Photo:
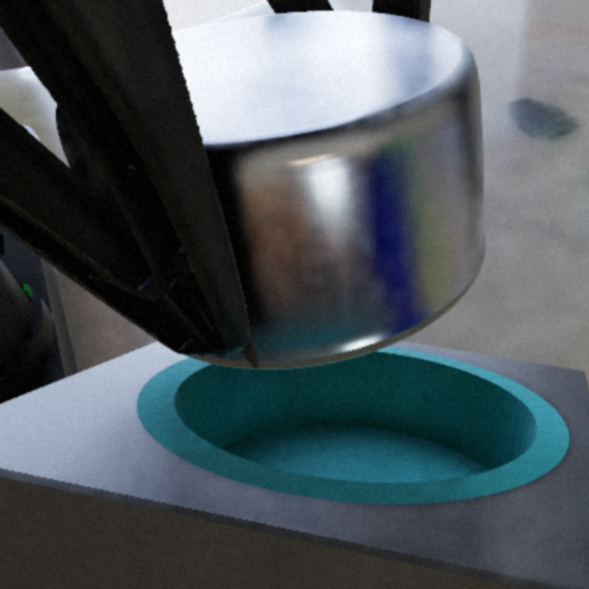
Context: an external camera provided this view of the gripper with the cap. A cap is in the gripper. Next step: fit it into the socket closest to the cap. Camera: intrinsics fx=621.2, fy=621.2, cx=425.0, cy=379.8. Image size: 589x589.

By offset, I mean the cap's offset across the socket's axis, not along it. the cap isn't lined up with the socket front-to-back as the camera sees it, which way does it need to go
forward, toward the camera
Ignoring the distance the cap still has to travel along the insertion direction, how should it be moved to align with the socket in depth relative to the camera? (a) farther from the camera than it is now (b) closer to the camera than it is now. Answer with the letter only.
b
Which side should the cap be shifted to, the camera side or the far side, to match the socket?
The camera side, 6.2 mm.
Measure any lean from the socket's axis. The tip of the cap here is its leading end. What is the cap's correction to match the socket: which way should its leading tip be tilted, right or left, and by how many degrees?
Left, 12 degrees
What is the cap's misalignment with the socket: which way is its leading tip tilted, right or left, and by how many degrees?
Right, 12 degrees
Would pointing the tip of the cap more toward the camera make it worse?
No
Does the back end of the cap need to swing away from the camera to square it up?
Yes
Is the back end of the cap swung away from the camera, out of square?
No
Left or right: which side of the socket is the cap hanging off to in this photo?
left
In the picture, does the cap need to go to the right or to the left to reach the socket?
It needs to go to the right.
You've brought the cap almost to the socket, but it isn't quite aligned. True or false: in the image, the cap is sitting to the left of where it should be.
True
